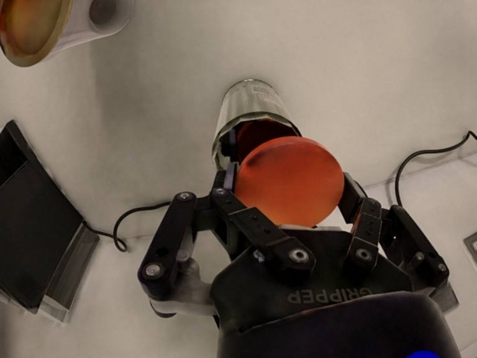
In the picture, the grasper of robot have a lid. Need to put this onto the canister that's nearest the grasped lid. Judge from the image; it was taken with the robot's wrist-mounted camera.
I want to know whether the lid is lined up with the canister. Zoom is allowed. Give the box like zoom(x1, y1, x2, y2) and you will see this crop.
zoom(140, 10, 390, 260)
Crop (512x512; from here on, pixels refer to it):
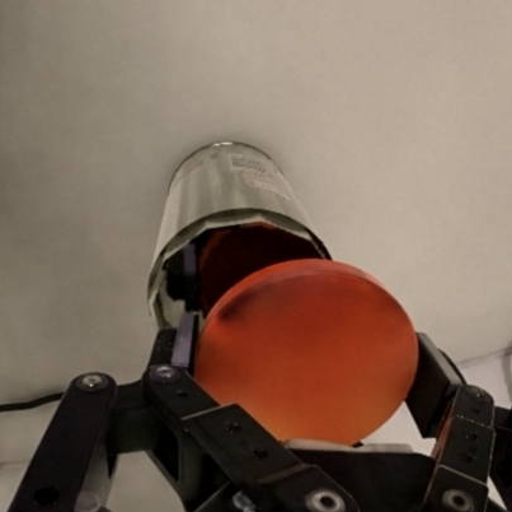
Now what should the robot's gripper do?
Swing the lid's back end 3.6 degrees farther from the camera, pivoting on its leading end. Shift the lid 16.6 mm left and 14.4 mm closer to the camera. Then push it straight on.
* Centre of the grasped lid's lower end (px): [304, 361]
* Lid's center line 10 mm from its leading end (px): [309, 378]
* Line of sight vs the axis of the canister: 32.3 degrees
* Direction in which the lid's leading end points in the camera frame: [0.05, -0.55, 0.84]
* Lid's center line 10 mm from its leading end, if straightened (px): [310, 379]
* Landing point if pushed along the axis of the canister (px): [297, 334]
